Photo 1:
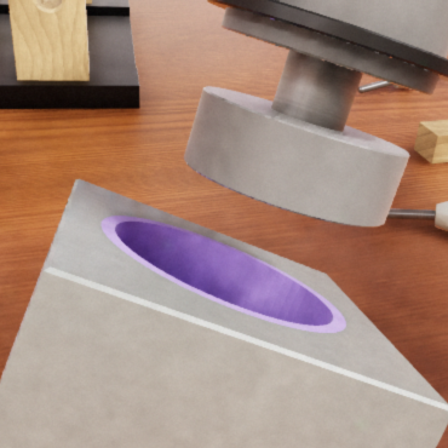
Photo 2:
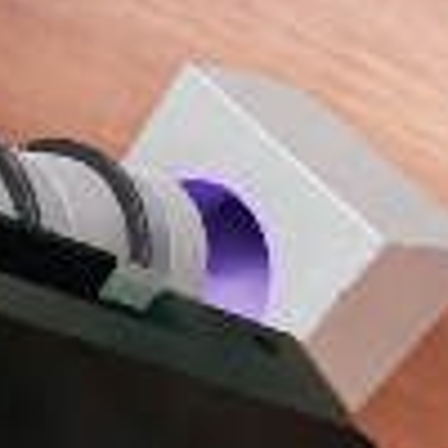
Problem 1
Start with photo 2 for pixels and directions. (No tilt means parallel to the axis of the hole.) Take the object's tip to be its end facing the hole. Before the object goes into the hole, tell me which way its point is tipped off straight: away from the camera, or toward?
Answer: Away
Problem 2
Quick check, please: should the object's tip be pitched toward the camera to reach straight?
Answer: Yes
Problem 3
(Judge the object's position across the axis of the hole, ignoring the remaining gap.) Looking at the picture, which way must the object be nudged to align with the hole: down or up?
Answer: Down
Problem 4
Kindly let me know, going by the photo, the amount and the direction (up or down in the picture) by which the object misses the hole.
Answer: Up, 4 mm
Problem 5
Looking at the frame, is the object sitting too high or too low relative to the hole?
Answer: Too high
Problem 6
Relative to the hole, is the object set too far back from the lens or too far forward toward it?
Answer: Too far back from the lens, 1 mm.
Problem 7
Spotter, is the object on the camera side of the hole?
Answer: No
